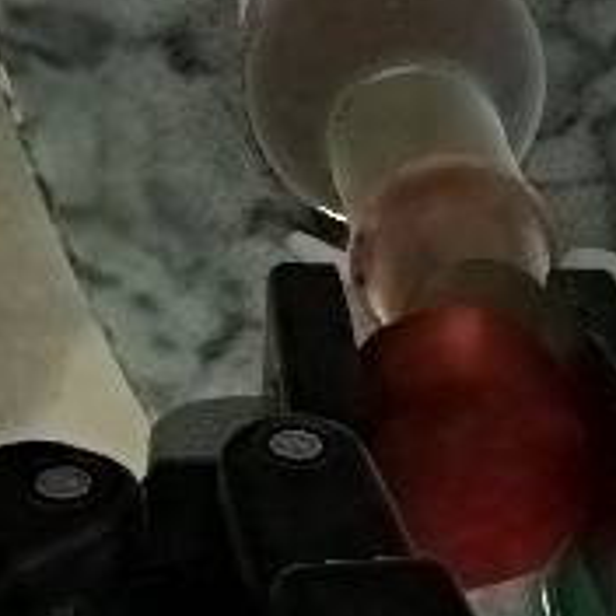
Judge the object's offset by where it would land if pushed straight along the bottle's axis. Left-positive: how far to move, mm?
-5.7 mm
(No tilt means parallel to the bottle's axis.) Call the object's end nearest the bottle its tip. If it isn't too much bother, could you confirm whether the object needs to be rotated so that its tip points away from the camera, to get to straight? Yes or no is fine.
Yes
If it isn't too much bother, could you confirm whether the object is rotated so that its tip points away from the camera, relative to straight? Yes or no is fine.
No
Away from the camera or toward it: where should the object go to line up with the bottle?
Away from it
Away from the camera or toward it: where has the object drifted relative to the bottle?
Toward it
